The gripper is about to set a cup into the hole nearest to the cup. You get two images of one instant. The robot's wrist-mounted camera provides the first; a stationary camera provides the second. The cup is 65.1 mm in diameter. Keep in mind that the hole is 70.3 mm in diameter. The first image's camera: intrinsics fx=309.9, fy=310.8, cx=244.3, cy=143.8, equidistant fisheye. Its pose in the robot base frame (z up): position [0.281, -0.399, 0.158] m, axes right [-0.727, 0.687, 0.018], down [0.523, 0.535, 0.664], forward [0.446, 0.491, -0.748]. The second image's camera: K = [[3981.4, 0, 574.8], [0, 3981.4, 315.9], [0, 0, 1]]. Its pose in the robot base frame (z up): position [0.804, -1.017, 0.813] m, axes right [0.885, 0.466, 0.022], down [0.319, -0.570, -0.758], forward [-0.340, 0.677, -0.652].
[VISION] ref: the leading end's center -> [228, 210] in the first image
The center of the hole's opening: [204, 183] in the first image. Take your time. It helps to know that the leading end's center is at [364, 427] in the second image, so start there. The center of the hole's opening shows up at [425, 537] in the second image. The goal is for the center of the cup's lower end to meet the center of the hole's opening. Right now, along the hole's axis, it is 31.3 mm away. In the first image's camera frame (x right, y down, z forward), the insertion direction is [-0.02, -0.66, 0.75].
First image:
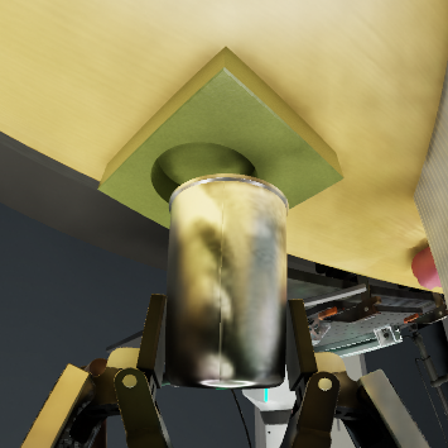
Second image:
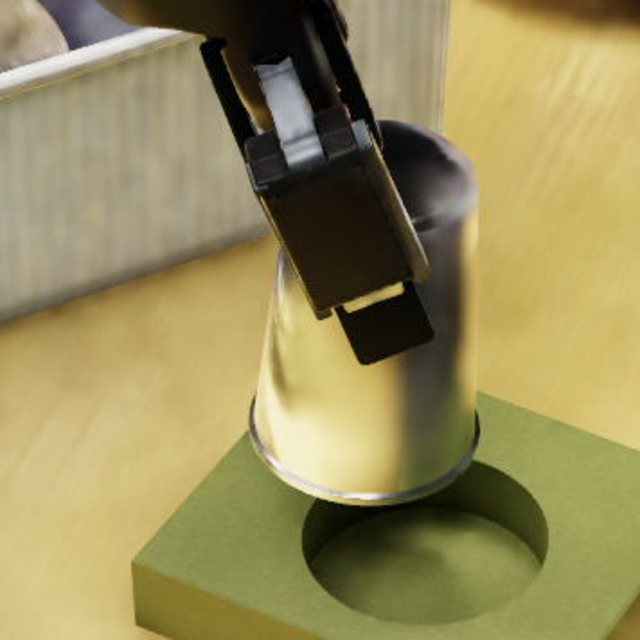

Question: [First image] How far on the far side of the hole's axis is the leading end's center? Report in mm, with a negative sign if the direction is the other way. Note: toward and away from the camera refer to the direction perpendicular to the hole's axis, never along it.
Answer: -14
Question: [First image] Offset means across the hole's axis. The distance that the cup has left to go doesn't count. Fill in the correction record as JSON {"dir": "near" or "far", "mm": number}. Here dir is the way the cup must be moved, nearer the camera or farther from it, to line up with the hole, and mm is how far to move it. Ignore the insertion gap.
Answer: {"dir": "far", "mm": 14}
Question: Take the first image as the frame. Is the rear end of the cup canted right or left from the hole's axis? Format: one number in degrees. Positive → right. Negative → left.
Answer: 0
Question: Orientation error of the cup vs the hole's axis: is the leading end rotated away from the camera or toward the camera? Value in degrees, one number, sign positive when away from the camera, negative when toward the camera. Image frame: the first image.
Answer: -4
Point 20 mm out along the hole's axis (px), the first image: [202, 208]
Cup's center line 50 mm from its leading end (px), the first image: [226, 300]
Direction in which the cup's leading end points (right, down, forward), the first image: [-0.01, -0.72, 0.70]
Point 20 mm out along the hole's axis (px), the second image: [425, 485]
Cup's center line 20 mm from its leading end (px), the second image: [368, 373]
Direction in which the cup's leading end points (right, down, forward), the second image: [-0.10, 0.76, 0.64]
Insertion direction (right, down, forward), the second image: [-0.02, 0.76, 0.65]
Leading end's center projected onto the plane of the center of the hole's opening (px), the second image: [365, 507]
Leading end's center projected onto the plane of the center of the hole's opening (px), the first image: [229, 169]
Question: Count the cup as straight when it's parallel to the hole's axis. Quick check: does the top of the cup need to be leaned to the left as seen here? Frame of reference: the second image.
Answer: Yes.
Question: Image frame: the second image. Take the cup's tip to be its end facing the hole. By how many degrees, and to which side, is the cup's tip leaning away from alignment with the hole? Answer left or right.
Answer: 4 degrees, left
